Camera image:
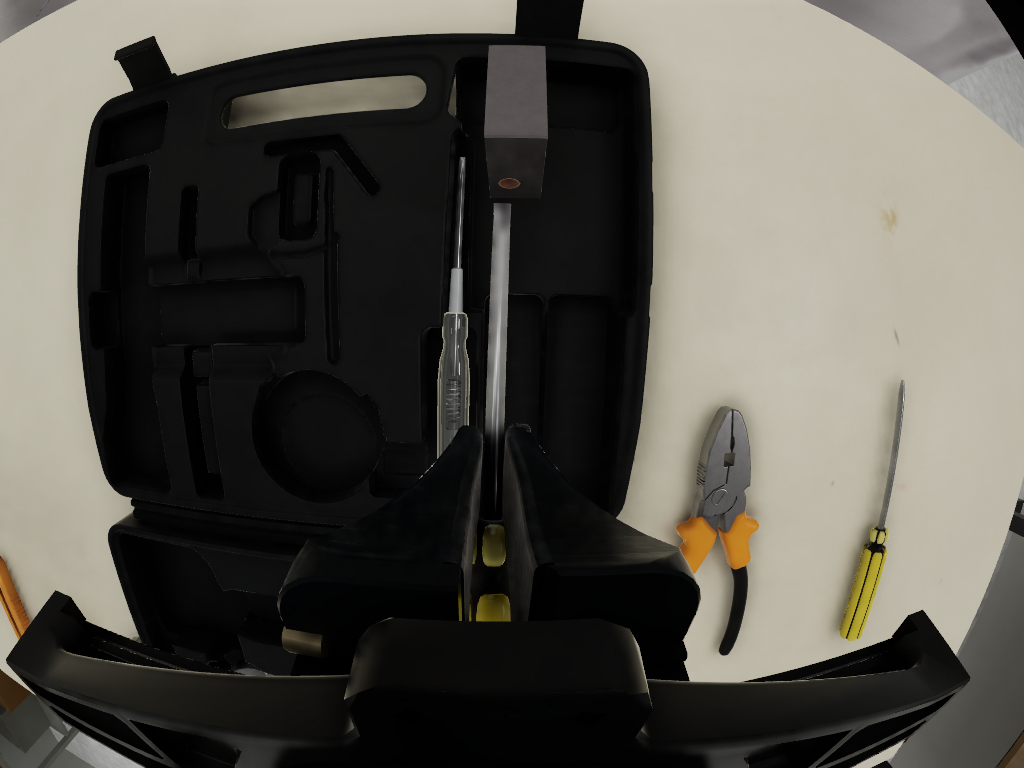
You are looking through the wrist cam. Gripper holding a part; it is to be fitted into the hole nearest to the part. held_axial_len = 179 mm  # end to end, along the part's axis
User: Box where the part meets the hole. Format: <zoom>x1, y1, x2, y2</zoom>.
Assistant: <zoom>410, 140, 560, 290</zoom>
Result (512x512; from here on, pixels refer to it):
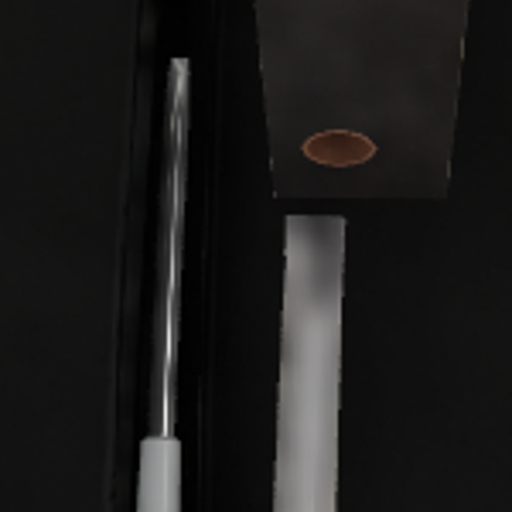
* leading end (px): [315, 218]
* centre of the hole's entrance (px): [339, 148]
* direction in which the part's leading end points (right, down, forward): [0.03, -0.99, 0.15]
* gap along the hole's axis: 7.2 mm
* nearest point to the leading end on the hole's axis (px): [337, 218]
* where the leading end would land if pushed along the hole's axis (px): [317, 148]
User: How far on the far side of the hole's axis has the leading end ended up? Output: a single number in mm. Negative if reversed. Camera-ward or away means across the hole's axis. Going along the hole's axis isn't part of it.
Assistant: 0.1
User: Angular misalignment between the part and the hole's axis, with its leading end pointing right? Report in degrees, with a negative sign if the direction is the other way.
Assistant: 1
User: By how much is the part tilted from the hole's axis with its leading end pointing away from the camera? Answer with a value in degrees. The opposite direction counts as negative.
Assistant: 3
